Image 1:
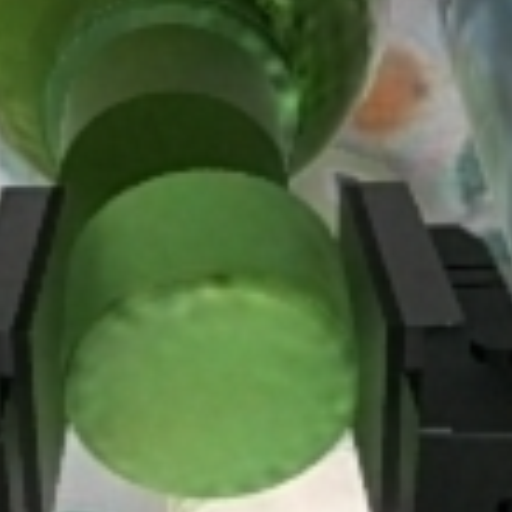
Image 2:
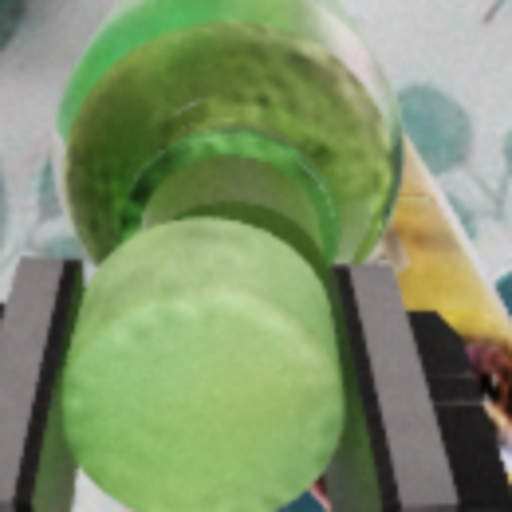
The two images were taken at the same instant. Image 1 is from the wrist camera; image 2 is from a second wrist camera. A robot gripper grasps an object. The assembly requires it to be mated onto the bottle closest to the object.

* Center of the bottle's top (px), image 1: (172, 194)
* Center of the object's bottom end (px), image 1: (205, 287)
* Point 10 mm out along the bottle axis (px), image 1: (173, 243)
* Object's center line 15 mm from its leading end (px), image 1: (211, 378)
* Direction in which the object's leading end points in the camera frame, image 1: [-0.06, -0.42, 0.91]
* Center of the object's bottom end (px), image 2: (205, 334)
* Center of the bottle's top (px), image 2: (230, 294)
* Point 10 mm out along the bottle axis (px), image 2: (231, 332)
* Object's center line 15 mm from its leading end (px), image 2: (202, 406)
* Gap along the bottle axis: 14.9 mm
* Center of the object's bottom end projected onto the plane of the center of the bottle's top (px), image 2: (207, 276)
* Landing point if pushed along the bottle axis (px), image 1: (201, 212)
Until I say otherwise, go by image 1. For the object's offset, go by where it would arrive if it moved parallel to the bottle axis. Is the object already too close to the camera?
No
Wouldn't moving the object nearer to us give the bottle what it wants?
Yes
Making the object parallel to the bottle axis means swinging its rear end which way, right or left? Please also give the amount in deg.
Left, 1°
